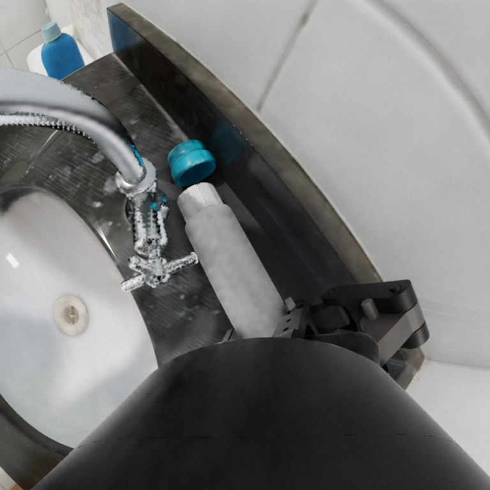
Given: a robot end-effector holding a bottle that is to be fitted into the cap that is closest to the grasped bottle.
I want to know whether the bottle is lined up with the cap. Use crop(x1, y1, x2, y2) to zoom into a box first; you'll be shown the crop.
crop(110, 140, 310, 340)
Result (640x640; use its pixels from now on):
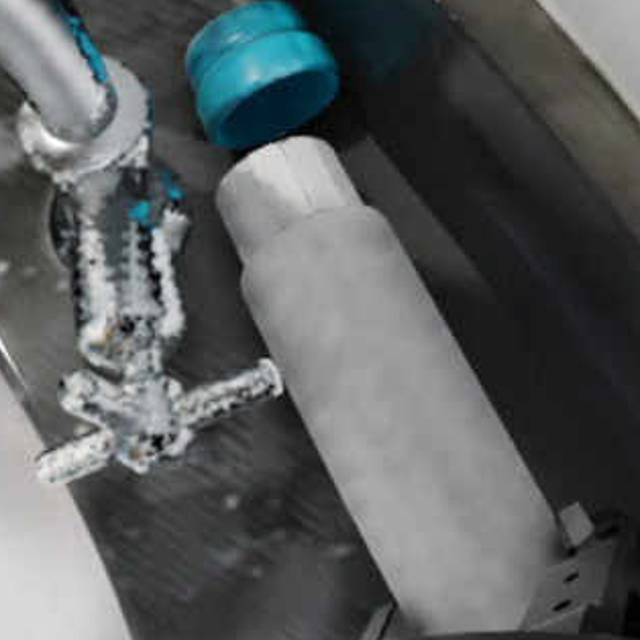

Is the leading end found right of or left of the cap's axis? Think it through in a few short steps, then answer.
Leading end at [274, 178], cap at [277, 109]
Gap along the axis ≈ 17.0 mm
Pushed straight in, it lands at [247, 125]
Its miss has a component of 34.6 px left
Scale that way ≈ 3.77 px/mm
Offset = 34.6 / 3.77 = 9.2 mm
=> left

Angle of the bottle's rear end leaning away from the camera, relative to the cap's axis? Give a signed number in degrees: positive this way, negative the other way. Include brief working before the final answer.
If it were straight, the bottle would be seen about 71° from end-on
It's seen about 60° from end-on
Its rear end leans 71 - 60 = 11° toward the camera, so its leading end points away from the camera
=> -11

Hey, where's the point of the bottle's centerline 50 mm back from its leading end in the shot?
[359, 342]

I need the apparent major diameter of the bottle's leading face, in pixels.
127 px

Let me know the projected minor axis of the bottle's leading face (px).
63 px

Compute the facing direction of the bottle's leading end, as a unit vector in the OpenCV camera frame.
[-0.47, -0.85, 0.25]

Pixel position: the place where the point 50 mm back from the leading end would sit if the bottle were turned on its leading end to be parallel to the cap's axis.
[363, 348]
